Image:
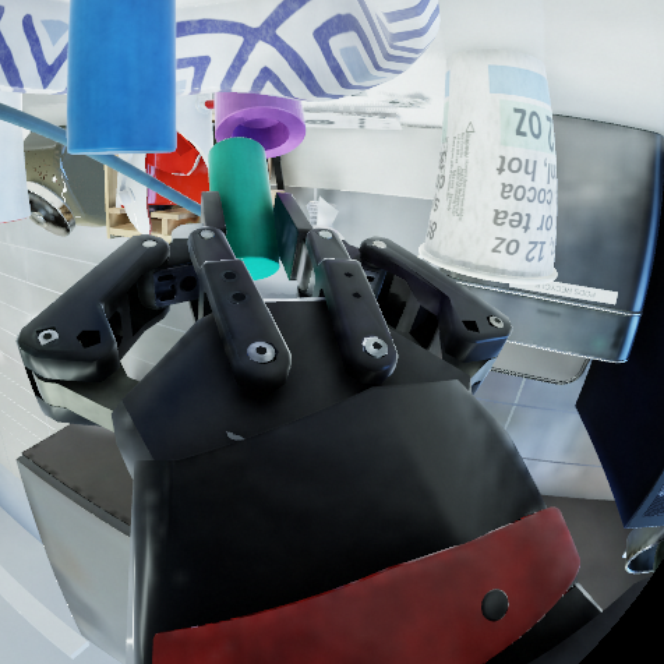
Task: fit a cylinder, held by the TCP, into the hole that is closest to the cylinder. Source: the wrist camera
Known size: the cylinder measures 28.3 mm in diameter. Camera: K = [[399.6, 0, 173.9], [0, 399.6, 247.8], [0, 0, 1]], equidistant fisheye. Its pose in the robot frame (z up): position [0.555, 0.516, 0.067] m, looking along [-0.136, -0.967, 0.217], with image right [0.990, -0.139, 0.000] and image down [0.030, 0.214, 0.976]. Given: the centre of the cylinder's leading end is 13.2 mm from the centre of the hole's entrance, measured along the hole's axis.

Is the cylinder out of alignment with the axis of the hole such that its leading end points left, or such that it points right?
Left
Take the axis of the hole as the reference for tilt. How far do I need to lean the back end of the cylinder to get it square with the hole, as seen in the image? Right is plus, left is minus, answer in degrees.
-3°
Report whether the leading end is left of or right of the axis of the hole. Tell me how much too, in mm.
Left, 12.9 mm
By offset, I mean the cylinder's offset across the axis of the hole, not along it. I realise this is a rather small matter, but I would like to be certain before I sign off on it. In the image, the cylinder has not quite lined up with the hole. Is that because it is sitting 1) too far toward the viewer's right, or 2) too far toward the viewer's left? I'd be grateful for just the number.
2
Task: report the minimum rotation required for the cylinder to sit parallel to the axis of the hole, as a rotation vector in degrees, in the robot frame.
[6, -2, 1]
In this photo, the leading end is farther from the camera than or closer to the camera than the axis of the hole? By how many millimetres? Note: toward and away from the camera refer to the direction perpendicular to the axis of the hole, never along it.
Closer, 3.7 mm
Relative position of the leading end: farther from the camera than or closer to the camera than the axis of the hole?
Closer
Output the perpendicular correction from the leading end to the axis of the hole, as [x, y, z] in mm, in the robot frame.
[13.1, -2.5, 1.0]
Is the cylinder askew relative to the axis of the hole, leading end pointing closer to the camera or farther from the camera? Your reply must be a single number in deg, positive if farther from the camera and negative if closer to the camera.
+5
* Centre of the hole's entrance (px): (260,135)
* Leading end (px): (236,154)
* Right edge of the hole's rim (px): (289,134)
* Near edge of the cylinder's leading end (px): (234,136)
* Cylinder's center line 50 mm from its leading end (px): (244,247)
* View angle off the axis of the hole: 56°
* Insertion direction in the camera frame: [0.04, -0.95, 0.31]
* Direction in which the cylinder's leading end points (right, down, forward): [0.00, -0.91, 0.41]
